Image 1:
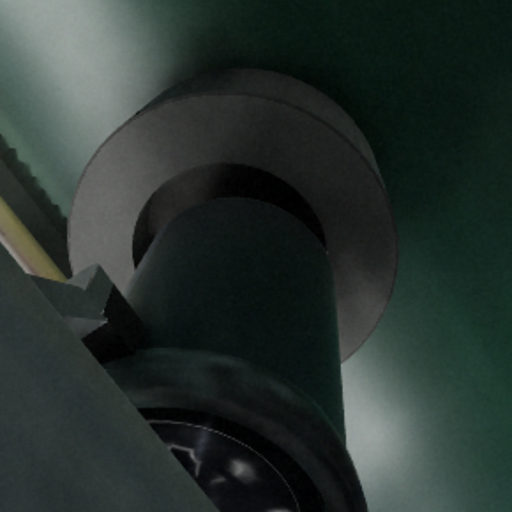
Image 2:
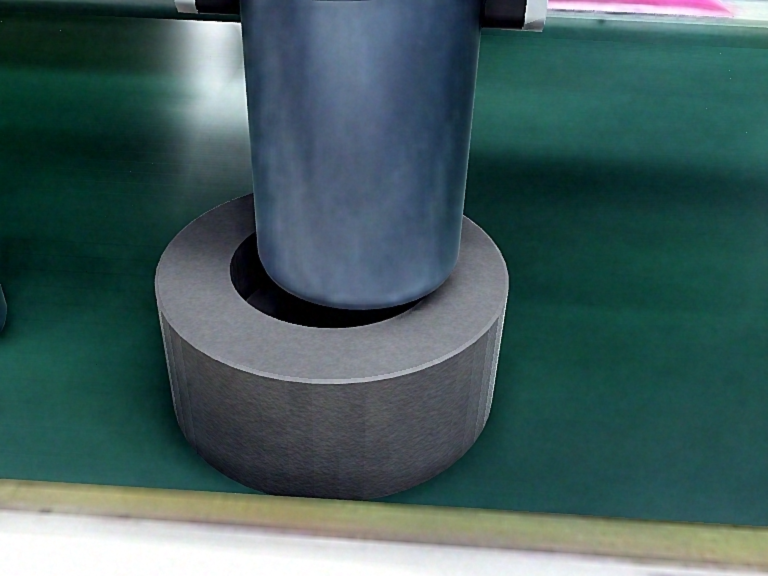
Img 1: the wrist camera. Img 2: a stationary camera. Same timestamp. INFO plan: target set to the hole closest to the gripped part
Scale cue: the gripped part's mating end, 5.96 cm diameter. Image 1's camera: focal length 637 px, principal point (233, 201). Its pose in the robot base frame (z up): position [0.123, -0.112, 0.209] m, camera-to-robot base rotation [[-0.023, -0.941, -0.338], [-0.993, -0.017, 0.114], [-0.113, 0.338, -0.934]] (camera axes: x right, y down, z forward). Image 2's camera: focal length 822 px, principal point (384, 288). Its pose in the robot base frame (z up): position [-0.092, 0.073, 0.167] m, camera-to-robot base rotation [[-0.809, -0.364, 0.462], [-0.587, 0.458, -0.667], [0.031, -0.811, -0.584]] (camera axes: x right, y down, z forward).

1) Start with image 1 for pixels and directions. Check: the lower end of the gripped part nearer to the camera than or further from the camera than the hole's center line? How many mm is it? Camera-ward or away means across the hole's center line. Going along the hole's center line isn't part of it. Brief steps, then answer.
Image 1: leading end at (238, 282), hole at (228, 257)
Image 2: leading end at (358, 254), hole at (333, 264)
Let g be the gap along the axis, d the offset away from image 1's camera, and s the offset to the right in image 1
s ≈ 5.2 mm
In image 1 it looks 6.7 mm out along the axis: 0.44 g + 0.9 d - 0.03 s = 6.7
In image 2 it looks 2.9 mm out along the axis: 0.83 g - 0.45 d + 0.34 s = 2.9
Solving: g = 4.3 mm, d = 5.5 mm
Final answer: Further, 5.5 mm
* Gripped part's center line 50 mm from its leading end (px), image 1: (216, 378)
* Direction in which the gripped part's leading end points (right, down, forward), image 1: [0.12, -0.34, 0.93]
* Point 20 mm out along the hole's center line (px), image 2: (333, 206)
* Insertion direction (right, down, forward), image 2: [-0.03, 0.81, 0.58]
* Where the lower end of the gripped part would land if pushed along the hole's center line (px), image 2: (358, 266)
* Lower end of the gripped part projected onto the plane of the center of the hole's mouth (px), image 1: (240, 276)
